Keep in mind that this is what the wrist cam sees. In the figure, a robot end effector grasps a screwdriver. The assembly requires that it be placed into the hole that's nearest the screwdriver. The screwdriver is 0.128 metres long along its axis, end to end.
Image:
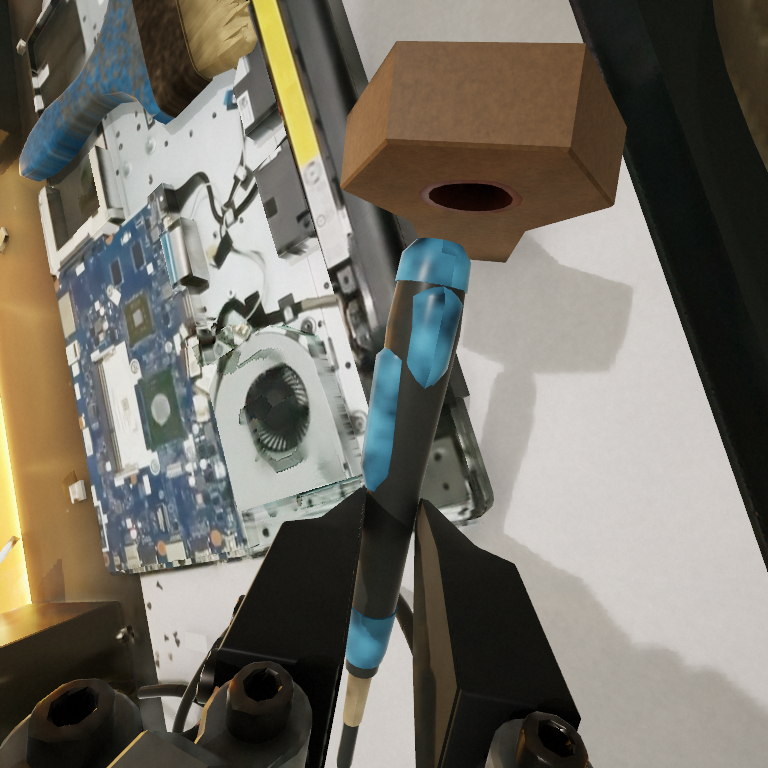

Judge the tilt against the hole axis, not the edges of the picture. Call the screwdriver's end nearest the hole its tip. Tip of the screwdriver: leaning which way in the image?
Right
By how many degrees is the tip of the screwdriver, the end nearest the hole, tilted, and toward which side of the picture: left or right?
4° to the right
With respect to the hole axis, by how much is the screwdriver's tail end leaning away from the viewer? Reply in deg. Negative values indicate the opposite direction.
1
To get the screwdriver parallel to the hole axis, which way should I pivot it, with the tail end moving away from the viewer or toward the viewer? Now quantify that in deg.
toward, 1°
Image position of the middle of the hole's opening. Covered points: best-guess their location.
[470, 198]
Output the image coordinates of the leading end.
[439, 244]
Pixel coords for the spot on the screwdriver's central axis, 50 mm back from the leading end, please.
[397, 471]
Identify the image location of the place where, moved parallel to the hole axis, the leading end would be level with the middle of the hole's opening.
[445, 195]
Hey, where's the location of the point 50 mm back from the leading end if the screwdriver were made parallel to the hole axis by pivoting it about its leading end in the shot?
[410, 475]
